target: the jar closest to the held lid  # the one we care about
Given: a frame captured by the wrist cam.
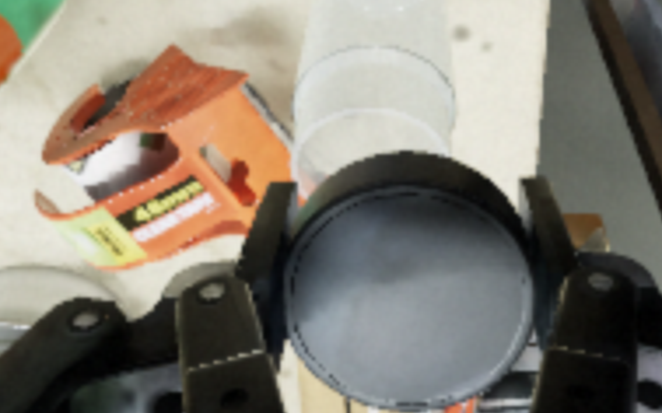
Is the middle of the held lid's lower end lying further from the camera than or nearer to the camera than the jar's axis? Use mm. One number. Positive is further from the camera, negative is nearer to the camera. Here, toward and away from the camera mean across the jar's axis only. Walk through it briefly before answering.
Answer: Leading end at (408, 263), jar at (370, 169)
Gap along the axis ≈ 33.2 mm
Pushed straight on, it lands at (407, 147)
Its miss has a component of 22.8 px nearer to the camera
Scale that way ≈ 2.97 px/mm
Offset = 22.8 / 2.97 = 7.7 mm
=> -7.7
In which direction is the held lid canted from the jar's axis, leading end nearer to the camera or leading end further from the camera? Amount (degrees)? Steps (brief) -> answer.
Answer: Leading end at (408, 263)
10 mm back along its center line: (408, 294)
If it were straight, that would be at (408, 306)
The difference has a component of 10.0 px nearer to the camera
At about 3.34 px/mm, that's 10.0 / 3.34 = 3.0 mm
Its tail end leans asin(3.0 / 10) = 17° that way, so its leading end points further from the camera
=> 17° further
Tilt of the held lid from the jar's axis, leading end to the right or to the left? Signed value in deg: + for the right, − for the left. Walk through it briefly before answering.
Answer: Leading end at (408, 263)
10 mm back along its center line: (408, 294)
If it were straight, that would be at (408, 306)
The difference has a component of 0.8 px to the left
At about 5.11 px/mm, that's 0.8 / 5.11 = 0.2 mm
Its tail end leans asin(0.2 / 10) = 1° that way, so its leading end points to the right
=> 1
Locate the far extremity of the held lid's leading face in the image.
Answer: (404, 370)
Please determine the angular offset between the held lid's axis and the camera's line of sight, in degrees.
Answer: 34
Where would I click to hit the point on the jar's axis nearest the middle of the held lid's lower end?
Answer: (364, 286)
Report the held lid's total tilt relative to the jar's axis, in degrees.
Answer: 18
